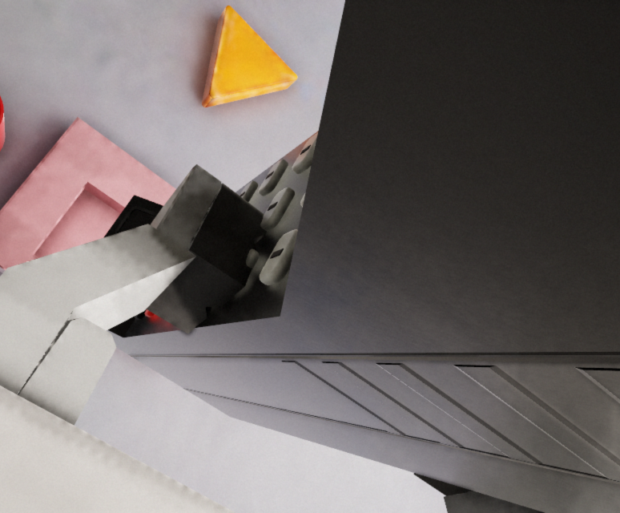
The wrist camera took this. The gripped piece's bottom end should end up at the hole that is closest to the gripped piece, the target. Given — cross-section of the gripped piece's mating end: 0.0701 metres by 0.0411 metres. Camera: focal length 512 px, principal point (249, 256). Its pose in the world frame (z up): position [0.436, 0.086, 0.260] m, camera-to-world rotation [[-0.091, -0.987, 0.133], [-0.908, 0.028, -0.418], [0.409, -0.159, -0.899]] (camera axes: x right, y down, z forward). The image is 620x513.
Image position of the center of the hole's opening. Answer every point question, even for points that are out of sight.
(126, 261)
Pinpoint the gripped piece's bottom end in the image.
(178, 314)
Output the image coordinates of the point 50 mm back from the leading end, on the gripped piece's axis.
(230, 300)
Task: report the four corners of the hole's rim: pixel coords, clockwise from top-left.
(87, 181), (209, 266), (165, 339), (31, 254)
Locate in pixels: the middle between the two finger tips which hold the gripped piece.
(357, 306)
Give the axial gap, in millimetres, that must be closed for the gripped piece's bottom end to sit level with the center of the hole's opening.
Can't tell exactly when looking along the axis: roughly 65 to 91 mm. A look from the side would settle it.
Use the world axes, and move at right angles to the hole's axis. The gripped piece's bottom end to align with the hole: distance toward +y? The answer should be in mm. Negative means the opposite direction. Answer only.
3.0
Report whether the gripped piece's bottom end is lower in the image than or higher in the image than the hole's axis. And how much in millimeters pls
Lower, 29.0 mm
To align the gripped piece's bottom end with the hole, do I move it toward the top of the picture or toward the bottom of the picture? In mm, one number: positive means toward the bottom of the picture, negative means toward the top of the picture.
-29.0
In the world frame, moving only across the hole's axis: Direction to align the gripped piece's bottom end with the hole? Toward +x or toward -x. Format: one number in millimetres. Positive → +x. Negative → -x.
29.4
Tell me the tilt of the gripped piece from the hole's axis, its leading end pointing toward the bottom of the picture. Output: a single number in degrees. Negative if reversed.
1
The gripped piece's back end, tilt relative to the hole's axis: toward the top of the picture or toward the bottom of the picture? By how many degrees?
Up, 1°
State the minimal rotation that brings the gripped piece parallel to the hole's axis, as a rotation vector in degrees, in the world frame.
[1, -1, 0]
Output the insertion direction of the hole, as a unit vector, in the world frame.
[0.00, 0.00, -1.00]
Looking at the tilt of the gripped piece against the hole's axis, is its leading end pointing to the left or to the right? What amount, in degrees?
Right, 1°
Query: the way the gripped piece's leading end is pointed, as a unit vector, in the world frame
[-0.02, -0.02, -1.00]
